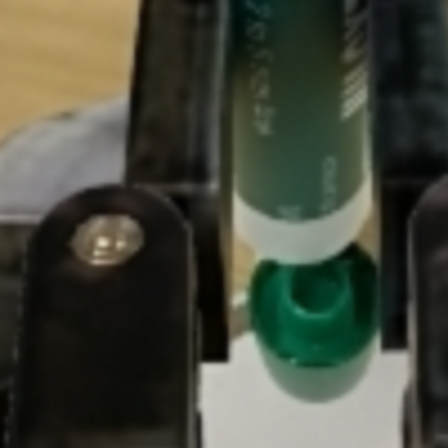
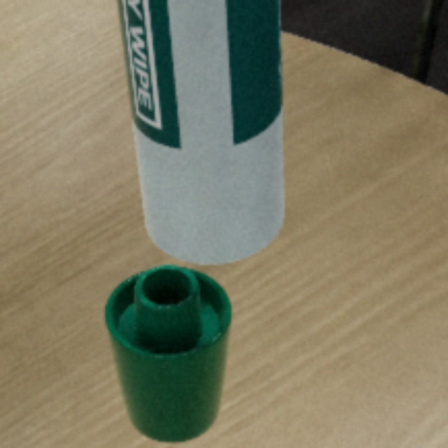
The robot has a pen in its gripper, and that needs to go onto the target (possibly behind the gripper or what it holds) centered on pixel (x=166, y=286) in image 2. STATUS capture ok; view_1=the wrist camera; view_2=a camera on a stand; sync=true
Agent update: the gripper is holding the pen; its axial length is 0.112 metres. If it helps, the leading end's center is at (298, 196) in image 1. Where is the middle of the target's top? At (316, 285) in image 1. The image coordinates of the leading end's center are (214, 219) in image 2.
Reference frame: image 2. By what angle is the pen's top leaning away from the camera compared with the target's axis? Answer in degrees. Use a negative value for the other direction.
2
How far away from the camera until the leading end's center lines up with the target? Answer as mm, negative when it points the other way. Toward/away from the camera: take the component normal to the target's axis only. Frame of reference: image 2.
2.2
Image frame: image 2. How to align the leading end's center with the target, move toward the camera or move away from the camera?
away
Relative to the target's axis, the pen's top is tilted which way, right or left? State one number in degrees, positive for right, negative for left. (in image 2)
-3
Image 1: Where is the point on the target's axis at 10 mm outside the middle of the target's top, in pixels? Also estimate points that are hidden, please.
(316, 259)
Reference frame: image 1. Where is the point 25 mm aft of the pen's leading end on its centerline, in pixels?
(297, 128)
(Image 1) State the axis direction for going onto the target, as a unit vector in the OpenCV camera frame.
[-0.05, 0.54, 0.84]
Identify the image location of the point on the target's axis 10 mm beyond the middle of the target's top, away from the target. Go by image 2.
(163, 234)
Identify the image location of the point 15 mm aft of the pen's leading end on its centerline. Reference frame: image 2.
(207, 123)
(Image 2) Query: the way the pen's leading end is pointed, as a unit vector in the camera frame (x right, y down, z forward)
[0.09, 0.60, 0.79]
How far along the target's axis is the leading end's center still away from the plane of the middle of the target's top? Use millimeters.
14.4 mm
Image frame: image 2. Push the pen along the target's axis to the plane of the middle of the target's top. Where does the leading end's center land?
(215, 295)
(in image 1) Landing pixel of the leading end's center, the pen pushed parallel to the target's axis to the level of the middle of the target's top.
(300, 235)
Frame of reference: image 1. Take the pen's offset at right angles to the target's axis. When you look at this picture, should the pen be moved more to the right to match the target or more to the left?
right
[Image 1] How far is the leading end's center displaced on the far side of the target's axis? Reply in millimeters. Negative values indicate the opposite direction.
6.9
